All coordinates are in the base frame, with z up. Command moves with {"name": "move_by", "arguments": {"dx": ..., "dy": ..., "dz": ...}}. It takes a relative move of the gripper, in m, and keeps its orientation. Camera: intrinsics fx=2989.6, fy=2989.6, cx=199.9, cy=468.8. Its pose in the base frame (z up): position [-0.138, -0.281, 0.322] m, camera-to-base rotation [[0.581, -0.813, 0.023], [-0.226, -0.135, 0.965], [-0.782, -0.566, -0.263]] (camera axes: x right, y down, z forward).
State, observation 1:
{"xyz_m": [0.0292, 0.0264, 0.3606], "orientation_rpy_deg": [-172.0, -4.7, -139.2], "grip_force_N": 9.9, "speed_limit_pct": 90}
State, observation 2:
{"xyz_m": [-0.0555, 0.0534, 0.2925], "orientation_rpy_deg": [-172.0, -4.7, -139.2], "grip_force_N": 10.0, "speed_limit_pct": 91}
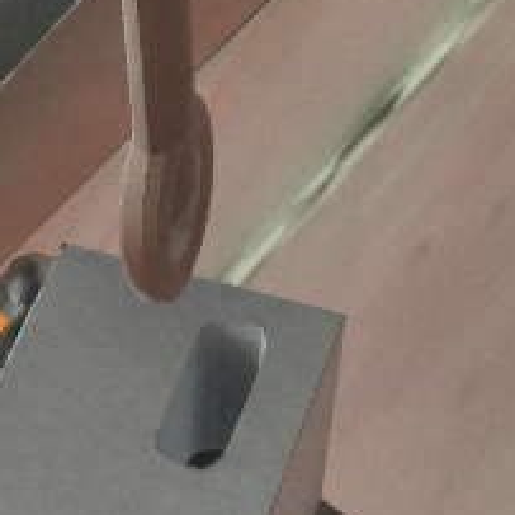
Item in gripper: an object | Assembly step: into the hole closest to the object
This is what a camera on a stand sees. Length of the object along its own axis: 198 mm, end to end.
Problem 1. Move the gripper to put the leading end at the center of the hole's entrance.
{"name": "move_by", "arguments": {"dx": -0.0081, "dy": 0.0065, "dz": -0.0146}}
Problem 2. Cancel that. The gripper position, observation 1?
[0.0292, 0.0264, 0.3606]
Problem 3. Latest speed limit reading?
91%
